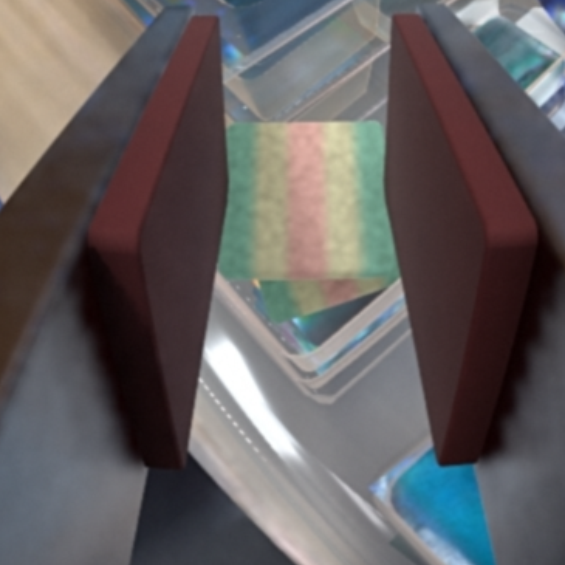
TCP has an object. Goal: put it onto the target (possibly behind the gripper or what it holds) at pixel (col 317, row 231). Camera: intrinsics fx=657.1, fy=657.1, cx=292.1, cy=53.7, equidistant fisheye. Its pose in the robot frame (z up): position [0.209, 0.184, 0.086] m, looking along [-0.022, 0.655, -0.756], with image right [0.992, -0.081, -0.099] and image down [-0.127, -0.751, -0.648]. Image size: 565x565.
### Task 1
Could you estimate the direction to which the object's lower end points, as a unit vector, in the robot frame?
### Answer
[-0.09, -0.01, -1.00]
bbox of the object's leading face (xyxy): [219, 131, 395, 281]
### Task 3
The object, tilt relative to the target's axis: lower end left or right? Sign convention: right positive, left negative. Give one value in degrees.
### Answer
-5
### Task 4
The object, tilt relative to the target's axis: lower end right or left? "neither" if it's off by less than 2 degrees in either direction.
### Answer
left
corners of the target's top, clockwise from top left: (229, 191), (359, 149), (414, 272), (269, 322)
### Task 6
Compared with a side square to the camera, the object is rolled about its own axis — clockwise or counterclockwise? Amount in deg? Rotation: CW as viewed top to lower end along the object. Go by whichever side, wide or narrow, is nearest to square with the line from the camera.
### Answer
counterclockwise, 2 degrees
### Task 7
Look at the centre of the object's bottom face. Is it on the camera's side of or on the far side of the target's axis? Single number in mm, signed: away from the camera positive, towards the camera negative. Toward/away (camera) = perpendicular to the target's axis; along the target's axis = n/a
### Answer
-1.6
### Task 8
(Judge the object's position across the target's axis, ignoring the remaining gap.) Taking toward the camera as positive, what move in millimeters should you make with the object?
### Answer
-1.6 mm
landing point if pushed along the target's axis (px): (313, 242)
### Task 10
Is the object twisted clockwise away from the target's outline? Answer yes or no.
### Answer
Yes
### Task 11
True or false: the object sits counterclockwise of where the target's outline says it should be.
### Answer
False.
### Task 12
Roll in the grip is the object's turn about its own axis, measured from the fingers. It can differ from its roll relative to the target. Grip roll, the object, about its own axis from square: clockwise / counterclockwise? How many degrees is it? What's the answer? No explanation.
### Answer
0 degrees
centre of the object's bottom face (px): (306, 202)
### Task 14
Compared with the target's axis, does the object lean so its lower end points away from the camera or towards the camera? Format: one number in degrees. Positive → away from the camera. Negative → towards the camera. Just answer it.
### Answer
0
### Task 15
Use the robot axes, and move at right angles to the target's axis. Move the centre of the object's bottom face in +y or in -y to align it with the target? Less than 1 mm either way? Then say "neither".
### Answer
+y
